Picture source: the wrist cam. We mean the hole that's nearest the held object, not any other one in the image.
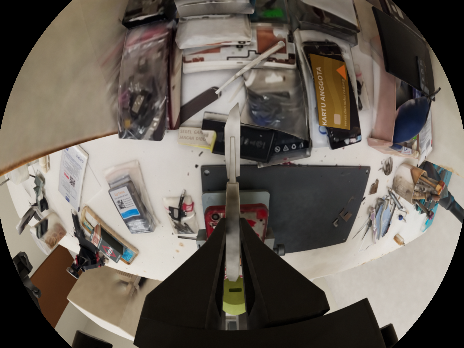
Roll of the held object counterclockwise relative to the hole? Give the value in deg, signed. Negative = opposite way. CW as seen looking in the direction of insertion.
-7
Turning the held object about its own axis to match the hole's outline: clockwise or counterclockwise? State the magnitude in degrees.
Counterclockwise, 7°
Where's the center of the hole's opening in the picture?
[235, 290]
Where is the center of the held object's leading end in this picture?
[232, 280]
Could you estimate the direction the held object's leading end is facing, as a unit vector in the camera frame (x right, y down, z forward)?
[0.00, 0.94, 0.33]
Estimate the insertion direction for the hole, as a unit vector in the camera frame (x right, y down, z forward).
[0.01, 0.94, 0.34]
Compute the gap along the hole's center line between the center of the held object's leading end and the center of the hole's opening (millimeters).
19.9 mm
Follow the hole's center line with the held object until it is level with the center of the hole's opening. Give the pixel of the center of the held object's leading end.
[232, 290]
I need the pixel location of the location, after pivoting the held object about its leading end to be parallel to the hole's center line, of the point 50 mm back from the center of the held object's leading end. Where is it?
[232, 244]
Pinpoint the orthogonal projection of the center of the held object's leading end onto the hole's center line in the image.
[235, 280]
